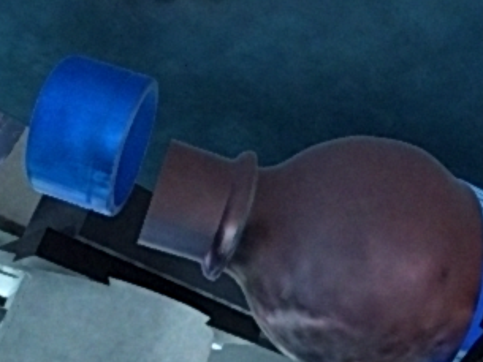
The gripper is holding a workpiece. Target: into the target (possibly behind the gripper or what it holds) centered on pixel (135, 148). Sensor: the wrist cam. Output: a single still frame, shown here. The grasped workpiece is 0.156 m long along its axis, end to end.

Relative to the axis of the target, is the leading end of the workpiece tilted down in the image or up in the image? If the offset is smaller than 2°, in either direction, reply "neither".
neither
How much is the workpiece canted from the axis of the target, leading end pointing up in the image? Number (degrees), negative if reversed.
0
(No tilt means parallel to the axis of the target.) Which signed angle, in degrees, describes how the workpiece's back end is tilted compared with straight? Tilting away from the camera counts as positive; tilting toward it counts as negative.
+5°
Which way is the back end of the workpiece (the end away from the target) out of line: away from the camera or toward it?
Away from the camera
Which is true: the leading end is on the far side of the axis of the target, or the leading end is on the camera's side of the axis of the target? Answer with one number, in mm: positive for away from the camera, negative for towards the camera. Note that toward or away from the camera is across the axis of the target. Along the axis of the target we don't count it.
10.0
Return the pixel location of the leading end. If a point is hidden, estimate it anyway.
(152, 190)
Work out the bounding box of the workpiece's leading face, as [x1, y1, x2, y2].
[135, 138, 170, 242]
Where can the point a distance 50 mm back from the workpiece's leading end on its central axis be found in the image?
(348, 254)
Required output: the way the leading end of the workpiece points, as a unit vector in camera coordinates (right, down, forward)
[-0.92, -0.31, -0.23]
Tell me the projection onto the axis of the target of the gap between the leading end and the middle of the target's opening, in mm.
4.8 mm
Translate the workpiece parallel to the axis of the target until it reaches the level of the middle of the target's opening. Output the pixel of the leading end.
(132, 183)
